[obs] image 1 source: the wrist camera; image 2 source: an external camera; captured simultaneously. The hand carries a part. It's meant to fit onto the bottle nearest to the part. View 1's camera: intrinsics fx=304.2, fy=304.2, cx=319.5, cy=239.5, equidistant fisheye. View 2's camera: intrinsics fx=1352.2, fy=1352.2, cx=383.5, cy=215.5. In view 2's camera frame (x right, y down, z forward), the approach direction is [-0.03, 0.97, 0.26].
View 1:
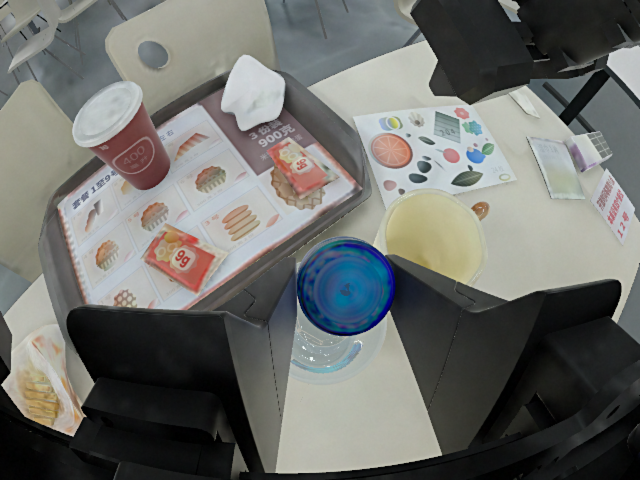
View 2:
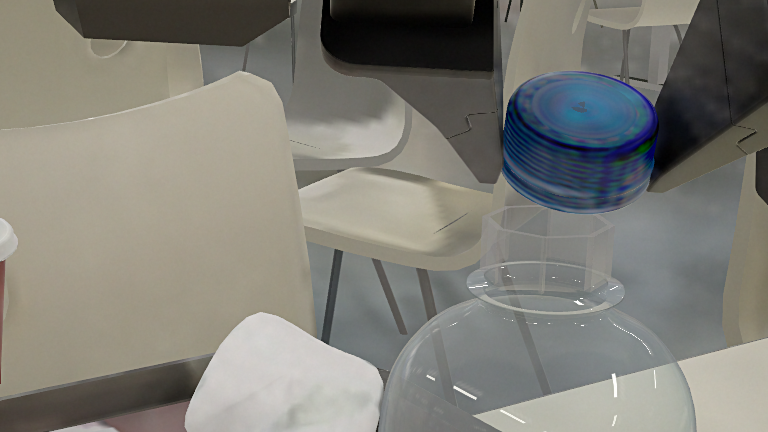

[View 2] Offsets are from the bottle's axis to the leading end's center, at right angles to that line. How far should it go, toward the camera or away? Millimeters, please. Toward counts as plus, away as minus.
+9.4 mm
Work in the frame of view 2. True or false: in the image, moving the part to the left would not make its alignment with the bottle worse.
True
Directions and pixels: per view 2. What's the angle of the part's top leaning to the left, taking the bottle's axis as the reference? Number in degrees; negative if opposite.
-4
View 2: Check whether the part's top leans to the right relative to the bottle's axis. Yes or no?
yes
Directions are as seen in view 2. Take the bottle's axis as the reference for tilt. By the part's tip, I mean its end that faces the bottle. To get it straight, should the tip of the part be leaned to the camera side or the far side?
Lean it 23° to the camera side.
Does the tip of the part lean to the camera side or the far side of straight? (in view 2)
It leans to the far side, by 23°.
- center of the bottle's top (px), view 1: [325, 308]
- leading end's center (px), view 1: [341, 281]
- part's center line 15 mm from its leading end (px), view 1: [348, 290]
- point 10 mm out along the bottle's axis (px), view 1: [326, 305]
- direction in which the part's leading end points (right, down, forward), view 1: [-0.06, -0.06, 1.00]
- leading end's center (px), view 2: [573, 168]
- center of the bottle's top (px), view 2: [548, 220]
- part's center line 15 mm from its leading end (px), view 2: [583, 110]
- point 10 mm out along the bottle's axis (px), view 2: [550, 174]
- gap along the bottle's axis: 9.4 mm
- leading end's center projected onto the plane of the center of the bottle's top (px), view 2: [570, 211]
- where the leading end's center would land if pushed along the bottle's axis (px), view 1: [339, 286]
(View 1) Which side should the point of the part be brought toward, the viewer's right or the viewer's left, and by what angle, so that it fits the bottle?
The viewer's right, 2°
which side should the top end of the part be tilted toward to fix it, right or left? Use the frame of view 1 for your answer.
left
